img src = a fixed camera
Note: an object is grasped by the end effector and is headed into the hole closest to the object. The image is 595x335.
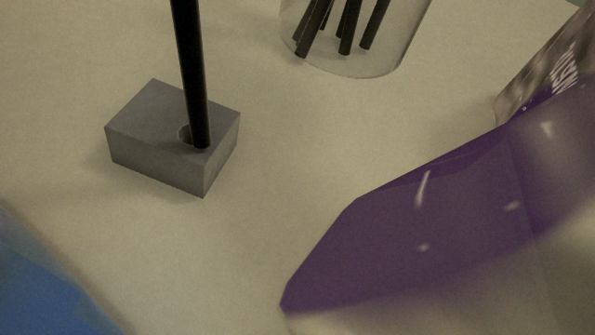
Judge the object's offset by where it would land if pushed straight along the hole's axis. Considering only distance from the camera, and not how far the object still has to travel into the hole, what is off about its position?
It is too close to the camera
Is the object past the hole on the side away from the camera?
No
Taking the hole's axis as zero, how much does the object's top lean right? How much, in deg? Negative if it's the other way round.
-6
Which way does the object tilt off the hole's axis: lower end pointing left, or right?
right
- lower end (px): (201, 141)
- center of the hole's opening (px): (193, 134)
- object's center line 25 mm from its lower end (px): (196, 98)
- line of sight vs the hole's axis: 42°
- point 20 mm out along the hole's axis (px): (193, 101)
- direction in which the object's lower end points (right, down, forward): [-0.11, 0.61, 0.78]
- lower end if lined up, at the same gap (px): (193, 129)
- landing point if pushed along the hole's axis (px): (201, 145)
